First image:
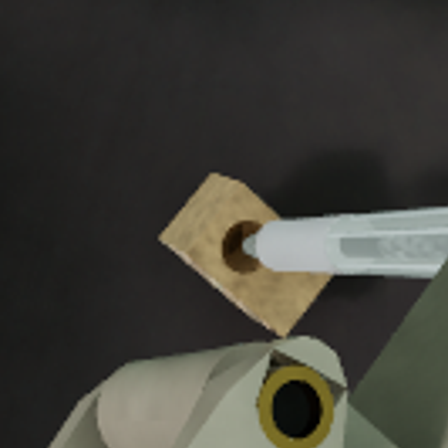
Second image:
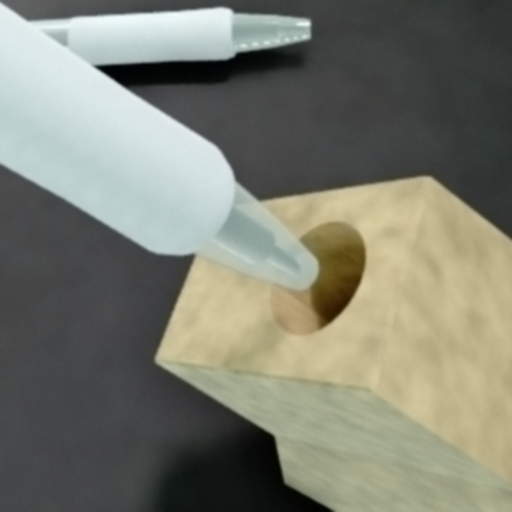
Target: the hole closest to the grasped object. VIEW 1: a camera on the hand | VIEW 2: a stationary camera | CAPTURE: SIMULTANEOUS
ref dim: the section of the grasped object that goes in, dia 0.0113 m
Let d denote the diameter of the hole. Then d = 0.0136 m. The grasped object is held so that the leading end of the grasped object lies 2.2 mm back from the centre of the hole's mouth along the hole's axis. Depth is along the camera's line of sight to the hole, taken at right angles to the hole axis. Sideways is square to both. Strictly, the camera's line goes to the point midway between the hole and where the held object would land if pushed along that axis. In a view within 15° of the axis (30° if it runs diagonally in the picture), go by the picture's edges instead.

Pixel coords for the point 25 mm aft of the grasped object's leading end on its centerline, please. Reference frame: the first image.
(289, 245)

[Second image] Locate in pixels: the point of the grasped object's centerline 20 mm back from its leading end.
(172, 191)

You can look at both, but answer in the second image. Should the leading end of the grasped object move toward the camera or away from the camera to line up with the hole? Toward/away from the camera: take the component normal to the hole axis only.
Away

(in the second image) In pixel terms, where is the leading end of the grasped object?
(302, 271)

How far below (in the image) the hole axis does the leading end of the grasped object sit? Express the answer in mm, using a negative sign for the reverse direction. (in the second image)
0.4

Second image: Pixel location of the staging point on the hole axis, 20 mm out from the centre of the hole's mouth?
(176, 179)

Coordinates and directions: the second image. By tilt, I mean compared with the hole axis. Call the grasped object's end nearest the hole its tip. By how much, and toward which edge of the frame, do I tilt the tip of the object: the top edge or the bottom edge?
2° toward the bottom edge

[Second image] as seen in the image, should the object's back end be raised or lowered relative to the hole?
it should be raised.

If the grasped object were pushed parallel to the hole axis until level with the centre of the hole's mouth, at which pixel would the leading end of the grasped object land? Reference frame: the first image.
(246, 244)

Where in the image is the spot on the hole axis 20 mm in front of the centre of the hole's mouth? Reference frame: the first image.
(280, 263)

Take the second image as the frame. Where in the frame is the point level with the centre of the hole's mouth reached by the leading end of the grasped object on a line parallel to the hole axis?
(316, 281)

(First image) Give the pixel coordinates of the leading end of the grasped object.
(250, 245)

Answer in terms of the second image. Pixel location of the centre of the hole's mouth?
(315, 276)

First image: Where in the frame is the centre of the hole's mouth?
(246, 247)

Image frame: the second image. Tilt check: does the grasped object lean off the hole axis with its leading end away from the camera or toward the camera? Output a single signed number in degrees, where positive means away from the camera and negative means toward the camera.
11

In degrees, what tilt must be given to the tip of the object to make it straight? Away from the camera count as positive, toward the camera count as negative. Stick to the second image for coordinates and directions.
-11°
